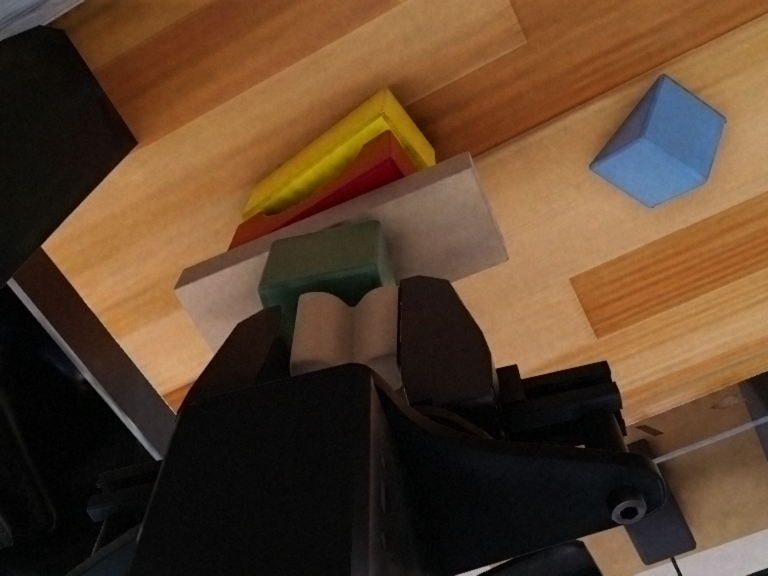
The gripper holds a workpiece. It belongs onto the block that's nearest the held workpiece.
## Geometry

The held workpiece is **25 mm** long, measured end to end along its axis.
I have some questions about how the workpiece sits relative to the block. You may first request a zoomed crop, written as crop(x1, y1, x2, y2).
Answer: crop(190, 90, 550, 450)
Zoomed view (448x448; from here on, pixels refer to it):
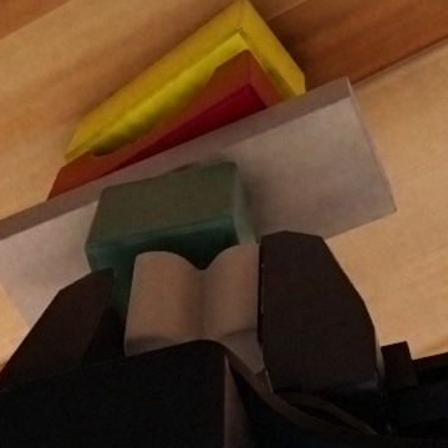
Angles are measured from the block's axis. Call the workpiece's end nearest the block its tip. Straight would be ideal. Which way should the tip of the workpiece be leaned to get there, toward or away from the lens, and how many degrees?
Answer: Away from the lens, 5°
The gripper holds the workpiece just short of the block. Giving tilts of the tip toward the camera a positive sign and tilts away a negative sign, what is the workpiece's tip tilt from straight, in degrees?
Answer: +5°
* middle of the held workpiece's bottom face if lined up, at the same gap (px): (171, 310)
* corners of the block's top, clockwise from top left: (80, 246), (229, 218), (261, 346), (121, 370)
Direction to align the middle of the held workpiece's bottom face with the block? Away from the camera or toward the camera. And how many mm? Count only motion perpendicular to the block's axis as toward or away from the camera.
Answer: 3.3 mm away
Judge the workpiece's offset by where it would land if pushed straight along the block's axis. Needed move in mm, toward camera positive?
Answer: -3.3 mm
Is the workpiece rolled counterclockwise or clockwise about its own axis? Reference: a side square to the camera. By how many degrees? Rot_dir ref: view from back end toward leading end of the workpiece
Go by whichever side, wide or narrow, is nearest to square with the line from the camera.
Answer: 6° counterclockwise
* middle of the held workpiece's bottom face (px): (206, 299)
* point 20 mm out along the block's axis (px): (165, 356)
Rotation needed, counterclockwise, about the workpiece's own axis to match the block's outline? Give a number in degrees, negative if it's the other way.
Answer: 8
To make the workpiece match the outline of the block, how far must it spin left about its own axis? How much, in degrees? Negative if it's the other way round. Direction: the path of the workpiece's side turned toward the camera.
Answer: 8
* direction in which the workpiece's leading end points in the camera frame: [-0.01, -0.55, 0.84]
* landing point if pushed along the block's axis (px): (207, 286)
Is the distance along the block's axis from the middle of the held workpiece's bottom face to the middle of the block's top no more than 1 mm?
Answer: no
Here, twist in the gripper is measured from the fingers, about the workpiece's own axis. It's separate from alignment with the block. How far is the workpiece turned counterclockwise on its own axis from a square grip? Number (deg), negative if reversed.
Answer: -12
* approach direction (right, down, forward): [0.01, -0.46, 0.89]
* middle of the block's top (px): (173, 297)
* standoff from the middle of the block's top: 4.9 mm
